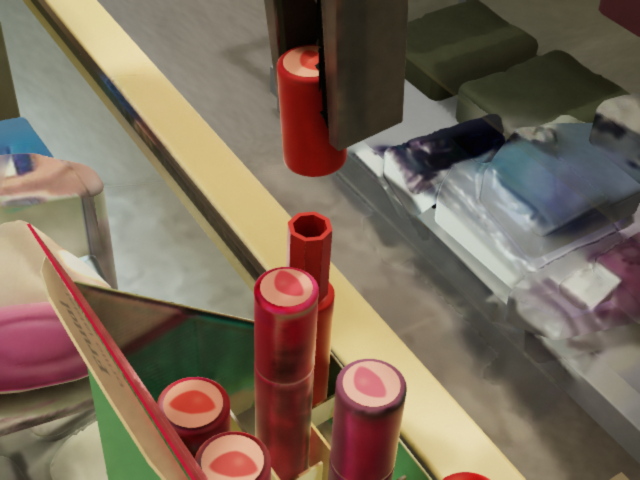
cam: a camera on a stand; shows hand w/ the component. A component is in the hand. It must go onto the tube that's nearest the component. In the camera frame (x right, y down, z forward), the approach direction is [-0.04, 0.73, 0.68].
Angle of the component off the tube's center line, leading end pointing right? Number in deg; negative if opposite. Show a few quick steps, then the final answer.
Leading end at (315, 157)
30 mm back along its center line: (310, 61)
If it were straight, that would be at (319, 61)
The difference has a component of 8.8 px left
At about 4.08 px/mm, that's 8.8 / 4.08 = 2.2 mm
Its rear end leans asin(2.2 / 30) = 4° that way, so its leading end points right
=> 4

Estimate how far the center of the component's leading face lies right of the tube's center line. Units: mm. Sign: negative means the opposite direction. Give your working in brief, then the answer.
Leading end at (315, 157), tube at (310, 226)
Gap along the axis ≈ 25.0 mm
Pushed straight on, it lands at (311, 227)
Its miss has a component of 1.8 px right
Scale that way ≈ 3.51 px/mm
Offset = 1.8 / 3.51 = 0.5 mm
=> 0.5

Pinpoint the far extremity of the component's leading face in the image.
(316, 138)

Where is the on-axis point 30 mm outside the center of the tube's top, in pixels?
(314, 141)

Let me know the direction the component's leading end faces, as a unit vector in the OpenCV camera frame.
[0.03, 0.73, 0.69]

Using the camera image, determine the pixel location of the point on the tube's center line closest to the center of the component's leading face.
(313, 156)
